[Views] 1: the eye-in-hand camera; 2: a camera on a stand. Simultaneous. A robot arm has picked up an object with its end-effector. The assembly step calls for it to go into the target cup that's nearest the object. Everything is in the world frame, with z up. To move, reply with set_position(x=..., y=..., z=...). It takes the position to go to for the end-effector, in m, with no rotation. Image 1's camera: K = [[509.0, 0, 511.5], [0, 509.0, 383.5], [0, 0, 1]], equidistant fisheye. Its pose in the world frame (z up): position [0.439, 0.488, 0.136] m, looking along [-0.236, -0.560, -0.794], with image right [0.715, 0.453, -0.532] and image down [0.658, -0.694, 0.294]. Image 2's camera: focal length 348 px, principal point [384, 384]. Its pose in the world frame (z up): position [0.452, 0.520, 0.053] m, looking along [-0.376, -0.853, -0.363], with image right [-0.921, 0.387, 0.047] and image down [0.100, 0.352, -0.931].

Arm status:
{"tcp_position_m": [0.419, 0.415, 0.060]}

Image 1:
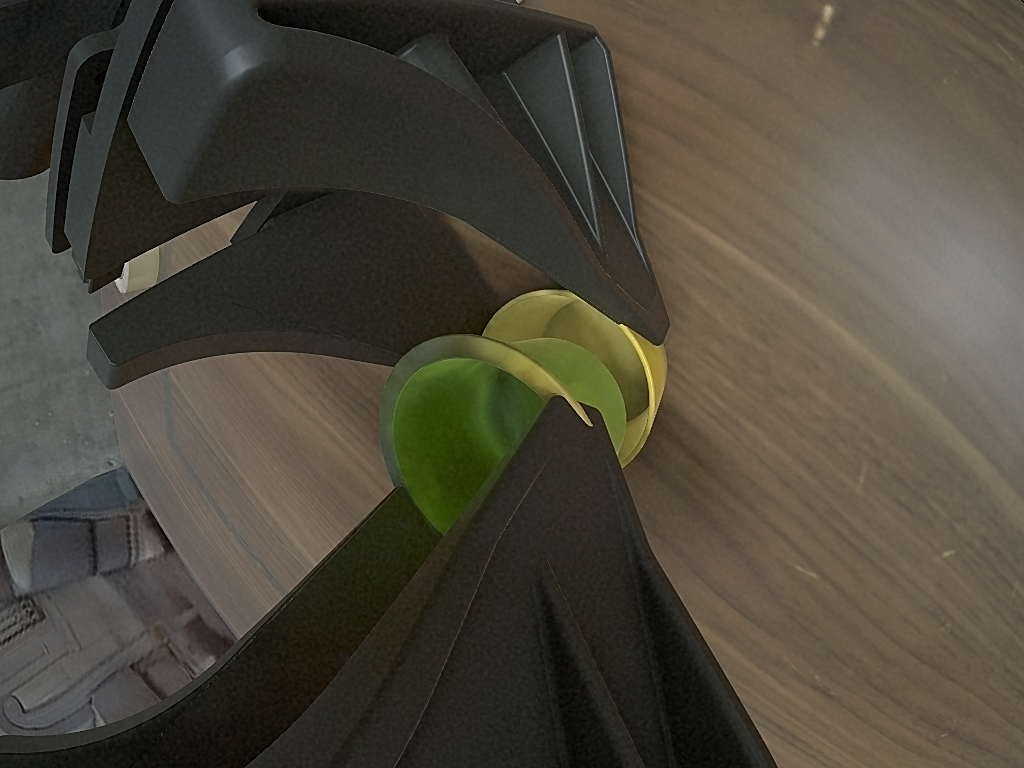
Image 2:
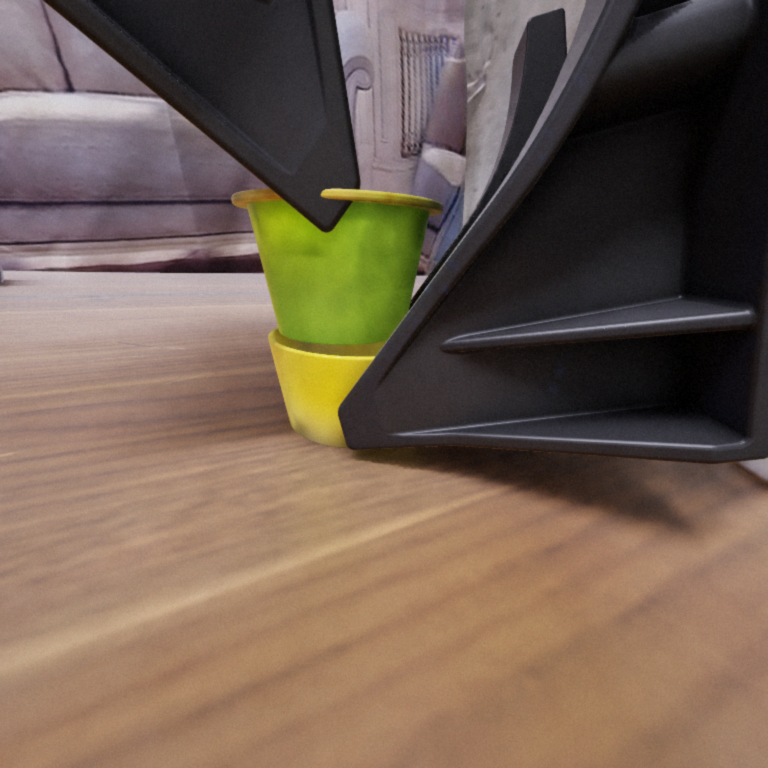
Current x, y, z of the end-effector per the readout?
[0.419, 0.415, 0.060]
